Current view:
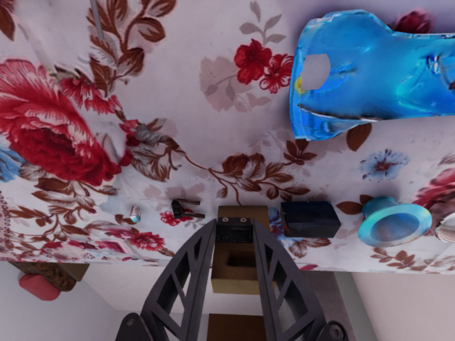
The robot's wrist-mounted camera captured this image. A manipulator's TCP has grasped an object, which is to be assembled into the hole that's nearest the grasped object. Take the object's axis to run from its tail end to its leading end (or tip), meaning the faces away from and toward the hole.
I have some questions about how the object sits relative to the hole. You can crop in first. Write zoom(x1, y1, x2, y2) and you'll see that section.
zoom(200, 180, 300, 280)
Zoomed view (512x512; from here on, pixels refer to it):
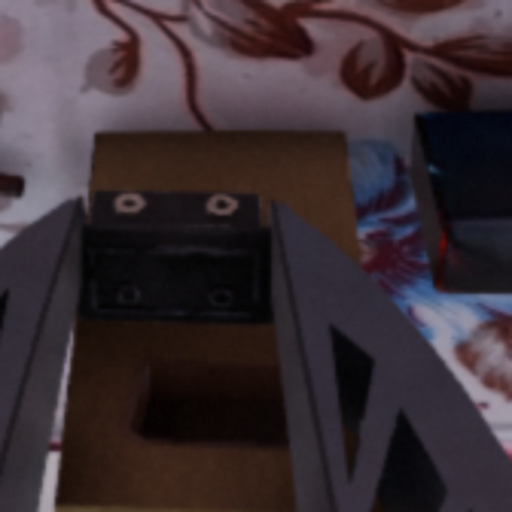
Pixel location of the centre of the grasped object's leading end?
[176, 298]
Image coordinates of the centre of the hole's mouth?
[225, 403]
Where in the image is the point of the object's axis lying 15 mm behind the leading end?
[175, 209]
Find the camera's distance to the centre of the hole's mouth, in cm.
17.0 cm
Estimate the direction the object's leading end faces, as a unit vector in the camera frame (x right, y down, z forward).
[0.02, 0.91, 0.42]
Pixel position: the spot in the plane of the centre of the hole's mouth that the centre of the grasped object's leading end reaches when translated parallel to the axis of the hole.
[178, 376]
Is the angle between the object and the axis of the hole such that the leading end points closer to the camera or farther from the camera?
Closer
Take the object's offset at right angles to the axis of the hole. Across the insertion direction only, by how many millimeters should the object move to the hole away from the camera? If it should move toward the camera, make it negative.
-4 mm
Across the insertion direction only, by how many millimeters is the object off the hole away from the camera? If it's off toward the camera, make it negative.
+4 mm
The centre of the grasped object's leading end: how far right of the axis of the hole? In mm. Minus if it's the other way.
-7
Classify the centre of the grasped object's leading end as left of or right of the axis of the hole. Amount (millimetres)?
Left, 7 mm
